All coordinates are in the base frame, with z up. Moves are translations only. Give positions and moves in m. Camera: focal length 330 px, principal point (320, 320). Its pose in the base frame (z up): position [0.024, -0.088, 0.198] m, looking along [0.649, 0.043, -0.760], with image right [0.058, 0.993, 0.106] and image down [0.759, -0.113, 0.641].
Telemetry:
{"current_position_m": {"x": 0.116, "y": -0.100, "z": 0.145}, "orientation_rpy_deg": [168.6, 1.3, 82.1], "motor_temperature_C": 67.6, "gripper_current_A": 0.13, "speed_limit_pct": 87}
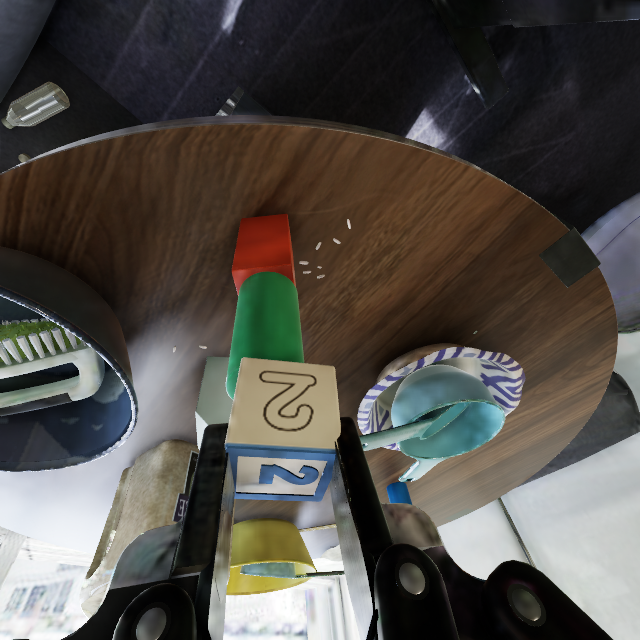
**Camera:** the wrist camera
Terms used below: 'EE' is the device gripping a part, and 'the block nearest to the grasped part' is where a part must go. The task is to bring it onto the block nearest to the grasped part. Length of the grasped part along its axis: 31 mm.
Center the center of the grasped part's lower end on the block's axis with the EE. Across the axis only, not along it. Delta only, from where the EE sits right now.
{"x": 0.002, "y": -0.006, "z": 0.000}
